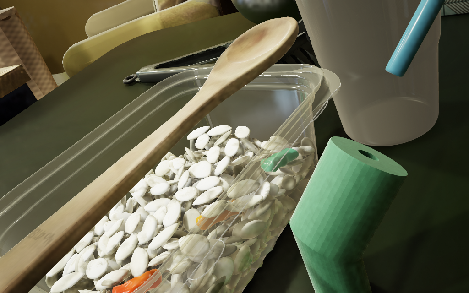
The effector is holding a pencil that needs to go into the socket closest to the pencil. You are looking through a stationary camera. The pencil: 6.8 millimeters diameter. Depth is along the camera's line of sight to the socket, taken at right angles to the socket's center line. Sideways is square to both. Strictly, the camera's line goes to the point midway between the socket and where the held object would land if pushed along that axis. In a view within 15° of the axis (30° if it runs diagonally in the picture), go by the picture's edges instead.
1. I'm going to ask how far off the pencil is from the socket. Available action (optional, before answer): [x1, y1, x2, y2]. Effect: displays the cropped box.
[219, 0, 469, 250]
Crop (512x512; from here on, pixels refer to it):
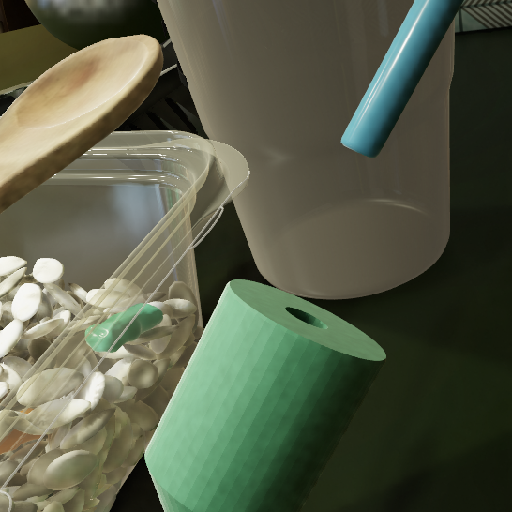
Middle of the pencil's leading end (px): (356, 152)
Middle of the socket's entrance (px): (306, 317)
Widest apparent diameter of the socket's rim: 47 px
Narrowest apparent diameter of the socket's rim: 9 px
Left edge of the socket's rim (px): (285, 307)
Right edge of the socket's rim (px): (327, 328)
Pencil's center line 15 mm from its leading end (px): (401, 69)
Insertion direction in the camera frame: [-0.36, 0.88, 0.31]
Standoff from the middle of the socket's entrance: 30 mm
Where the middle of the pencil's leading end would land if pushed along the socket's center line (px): (277, 307)
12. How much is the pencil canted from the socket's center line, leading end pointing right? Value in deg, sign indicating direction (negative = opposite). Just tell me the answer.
-1
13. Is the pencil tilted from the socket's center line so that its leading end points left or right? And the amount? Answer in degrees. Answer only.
1° left
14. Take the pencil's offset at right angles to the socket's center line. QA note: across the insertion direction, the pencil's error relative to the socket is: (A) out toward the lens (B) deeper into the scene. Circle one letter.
A
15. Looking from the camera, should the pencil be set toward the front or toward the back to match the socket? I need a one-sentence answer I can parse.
It should be set toward the back.
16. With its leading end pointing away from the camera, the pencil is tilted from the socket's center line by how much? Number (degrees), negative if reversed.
1
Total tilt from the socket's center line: 2°
